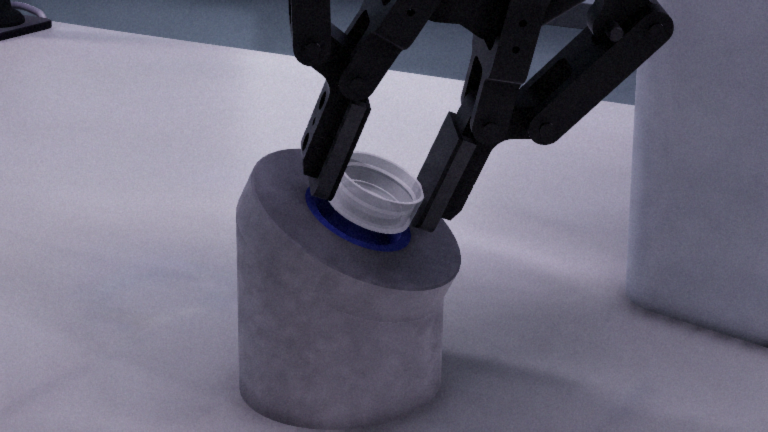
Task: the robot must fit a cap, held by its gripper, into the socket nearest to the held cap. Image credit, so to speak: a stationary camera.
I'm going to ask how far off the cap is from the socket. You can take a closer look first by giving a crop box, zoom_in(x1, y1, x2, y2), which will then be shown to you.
zoom_in(290, 140, 450, 300)
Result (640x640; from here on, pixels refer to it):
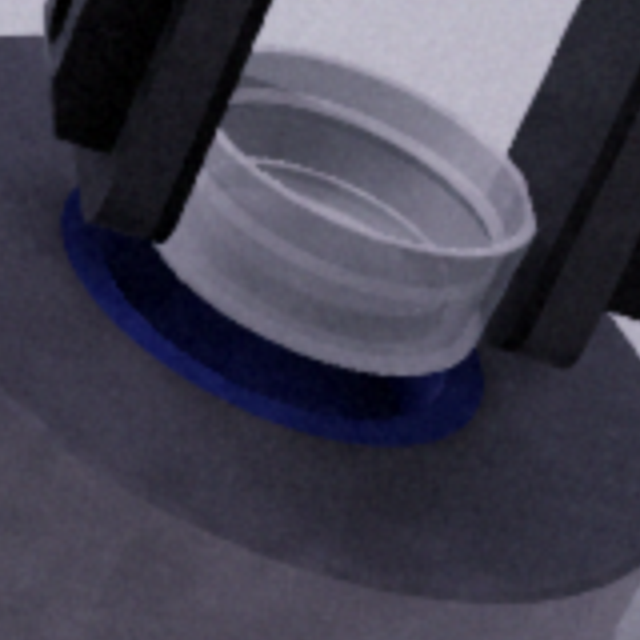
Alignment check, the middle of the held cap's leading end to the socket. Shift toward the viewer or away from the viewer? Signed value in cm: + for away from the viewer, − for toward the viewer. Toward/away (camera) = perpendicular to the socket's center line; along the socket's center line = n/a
-0.26
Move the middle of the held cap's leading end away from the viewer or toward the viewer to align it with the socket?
Toward
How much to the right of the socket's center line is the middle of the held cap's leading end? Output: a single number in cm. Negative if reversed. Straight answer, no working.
0.15
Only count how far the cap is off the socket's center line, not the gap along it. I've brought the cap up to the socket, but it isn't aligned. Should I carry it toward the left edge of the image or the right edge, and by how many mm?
The left edge, 1.5 mm
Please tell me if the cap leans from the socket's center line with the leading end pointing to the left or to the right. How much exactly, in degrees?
Right, 2°
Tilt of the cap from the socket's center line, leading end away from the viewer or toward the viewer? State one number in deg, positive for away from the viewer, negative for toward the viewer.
-2
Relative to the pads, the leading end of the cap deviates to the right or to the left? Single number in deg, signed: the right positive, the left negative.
0
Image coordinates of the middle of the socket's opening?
(274, 300)
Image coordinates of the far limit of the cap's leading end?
(342, 206)
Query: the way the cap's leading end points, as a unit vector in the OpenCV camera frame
[-0.39, 0.82, 0.43]
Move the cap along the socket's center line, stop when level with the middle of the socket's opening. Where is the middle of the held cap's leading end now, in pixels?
(295, 295)
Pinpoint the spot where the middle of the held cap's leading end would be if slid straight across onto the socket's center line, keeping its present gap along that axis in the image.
(285, 278)
